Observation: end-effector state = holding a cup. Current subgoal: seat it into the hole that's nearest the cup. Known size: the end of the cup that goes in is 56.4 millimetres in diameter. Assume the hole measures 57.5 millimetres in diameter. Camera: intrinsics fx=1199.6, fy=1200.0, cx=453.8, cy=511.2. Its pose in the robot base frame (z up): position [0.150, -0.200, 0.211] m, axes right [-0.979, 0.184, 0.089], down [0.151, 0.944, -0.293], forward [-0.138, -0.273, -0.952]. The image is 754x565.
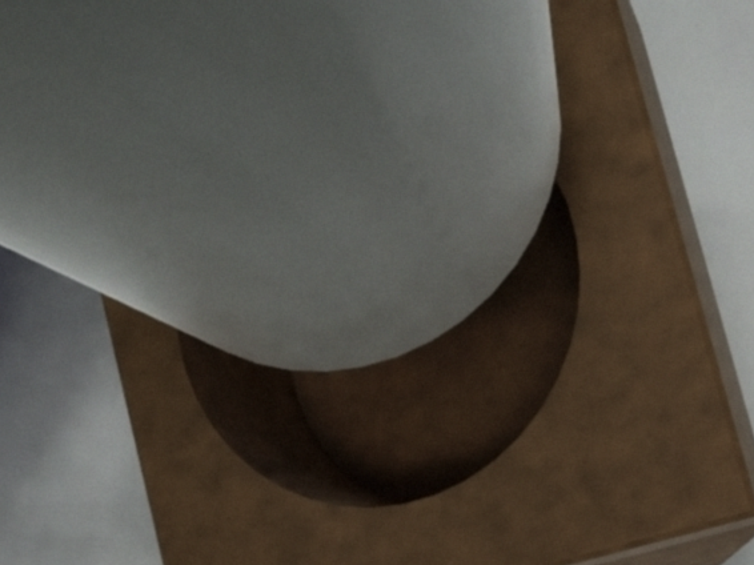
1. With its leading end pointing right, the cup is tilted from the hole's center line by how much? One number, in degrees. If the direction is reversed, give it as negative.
-6
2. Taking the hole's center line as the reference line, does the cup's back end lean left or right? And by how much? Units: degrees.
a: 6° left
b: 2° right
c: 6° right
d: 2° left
c
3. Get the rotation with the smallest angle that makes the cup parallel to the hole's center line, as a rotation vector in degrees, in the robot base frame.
[-4, 7, 1]
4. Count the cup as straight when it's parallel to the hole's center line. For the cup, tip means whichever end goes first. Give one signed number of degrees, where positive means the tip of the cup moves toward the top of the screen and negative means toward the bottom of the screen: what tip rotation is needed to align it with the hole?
6
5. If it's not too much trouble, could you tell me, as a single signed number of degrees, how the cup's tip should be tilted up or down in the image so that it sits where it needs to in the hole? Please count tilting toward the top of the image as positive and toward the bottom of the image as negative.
+6°
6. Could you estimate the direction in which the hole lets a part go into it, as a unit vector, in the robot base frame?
[-0.43, -0.19, -0.88]
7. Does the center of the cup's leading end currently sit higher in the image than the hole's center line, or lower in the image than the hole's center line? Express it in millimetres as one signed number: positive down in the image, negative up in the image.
-11.6
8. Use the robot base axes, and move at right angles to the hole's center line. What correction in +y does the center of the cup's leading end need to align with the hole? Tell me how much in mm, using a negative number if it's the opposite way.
9.6
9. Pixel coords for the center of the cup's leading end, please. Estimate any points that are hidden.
[330, 145]
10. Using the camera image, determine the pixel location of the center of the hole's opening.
[367, 291]
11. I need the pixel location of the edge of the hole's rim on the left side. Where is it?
[175, 304]
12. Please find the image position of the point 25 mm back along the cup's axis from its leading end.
[248, 32]
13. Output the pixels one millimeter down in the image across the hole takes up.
7.5
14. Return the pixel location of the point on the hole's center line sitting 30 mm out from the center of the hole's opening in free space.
[265, 240]
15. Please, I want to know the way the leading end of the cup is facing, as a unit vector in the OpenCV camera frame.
[0.20, 0.12, 0.97]
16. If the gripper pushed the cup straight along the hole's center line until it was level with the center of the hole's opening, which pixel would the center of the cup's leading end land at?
[404, 202]
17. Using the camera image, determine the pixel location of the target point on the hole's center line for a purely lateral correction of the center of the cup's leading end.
[286, 251]
